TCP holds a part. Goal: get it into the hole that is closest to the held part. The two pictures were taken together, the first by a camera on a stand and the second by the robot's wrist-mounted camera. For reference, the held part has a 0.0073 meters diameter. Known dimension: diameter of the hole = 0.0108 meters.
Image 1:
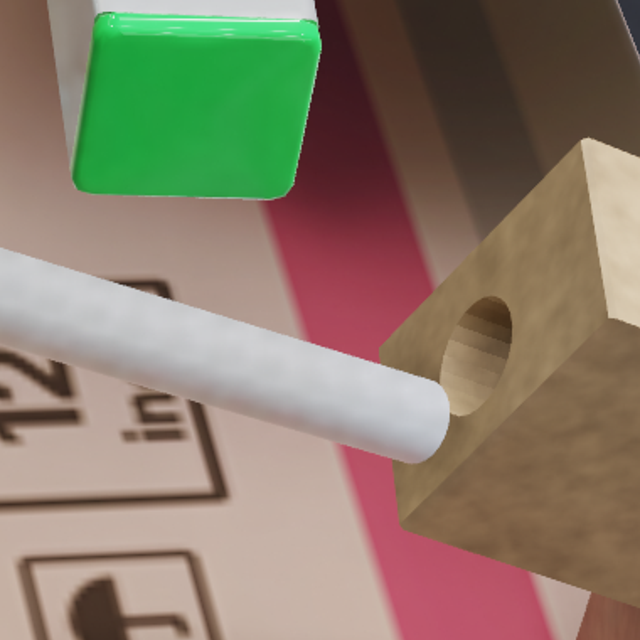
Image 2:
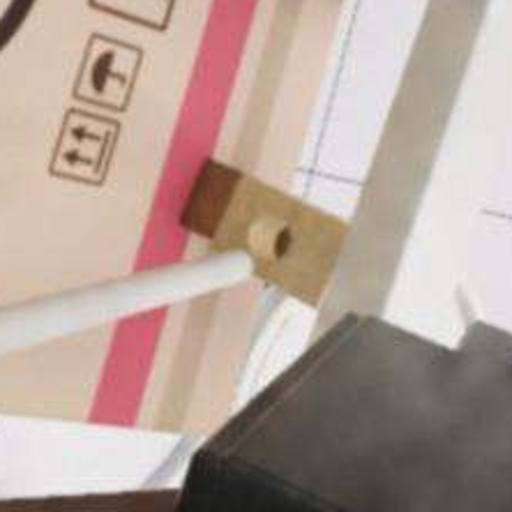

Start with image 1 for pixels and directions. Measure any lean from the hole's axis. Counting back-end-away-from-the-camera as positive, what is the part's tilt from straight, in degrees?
-13 degrees

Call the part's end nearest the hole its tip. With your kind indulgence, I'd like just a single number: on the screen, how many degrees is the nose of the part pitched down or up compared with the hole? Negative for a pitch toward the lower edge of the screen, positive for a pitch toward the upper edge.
+2°

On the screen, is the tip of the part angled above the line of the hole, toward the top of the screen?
Yes

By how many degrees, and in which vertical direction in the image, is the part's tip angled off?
2° up

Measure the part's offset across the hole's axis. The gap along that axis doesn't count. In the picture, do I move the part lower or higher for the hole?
Move it higher in the picture.

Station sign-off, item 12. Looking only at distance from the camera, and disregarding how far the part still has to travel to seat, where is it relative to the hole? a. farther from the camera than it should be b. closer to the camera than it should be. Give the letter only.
b

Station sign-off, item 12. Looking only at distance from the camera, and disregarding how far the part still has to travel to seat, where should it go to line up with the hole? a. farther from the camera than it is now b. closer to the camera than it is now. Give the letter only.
a
